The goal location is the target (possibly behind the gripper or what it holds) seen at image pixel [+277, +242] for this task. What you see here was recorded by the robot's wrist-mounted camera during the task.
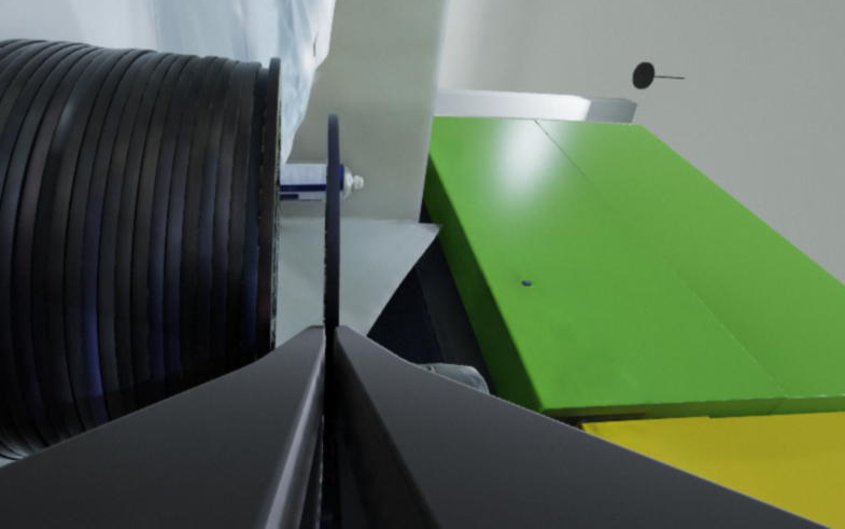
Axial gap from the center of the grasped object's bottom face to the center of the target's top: 13.2 mm
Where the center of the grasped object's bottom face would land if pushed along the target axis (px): [275, 297]
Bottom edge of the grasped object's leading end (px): [320, 497]
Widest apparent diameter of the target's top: 390 px
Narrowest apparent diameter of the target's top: 6 px
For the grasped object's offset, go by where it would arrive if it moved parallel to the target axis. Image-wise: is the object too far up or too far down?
Too far down
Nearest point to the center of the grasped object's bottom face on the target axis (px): [324, 243]
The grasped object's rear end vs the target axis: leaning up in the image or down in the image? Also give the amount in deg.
Down, 1 degree
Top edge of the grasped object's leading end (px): [327, 121]
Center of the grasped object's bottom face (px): [324, 296]
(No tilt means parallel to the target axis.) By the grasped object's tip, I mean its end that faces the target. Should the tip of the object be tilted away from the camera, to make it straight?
No
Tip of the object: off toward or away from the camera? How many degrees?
Away, 5°
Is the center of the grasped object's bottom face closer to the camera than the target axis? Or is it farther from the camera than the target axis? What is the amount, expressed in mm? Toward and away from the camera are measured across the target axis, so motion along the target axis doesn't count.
Can't tell exactly from this view: somewhere between 5.0 mm closer and 18.0 mm farther. I'd look again from closer, or from another side.
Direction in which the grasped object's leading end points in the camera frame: [-1.00, -0.02, -0.06]
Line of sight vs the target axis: 89 degrees
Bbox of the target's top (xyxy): [269, 56, 281, 447]
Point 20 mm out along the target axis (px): [348, 243]
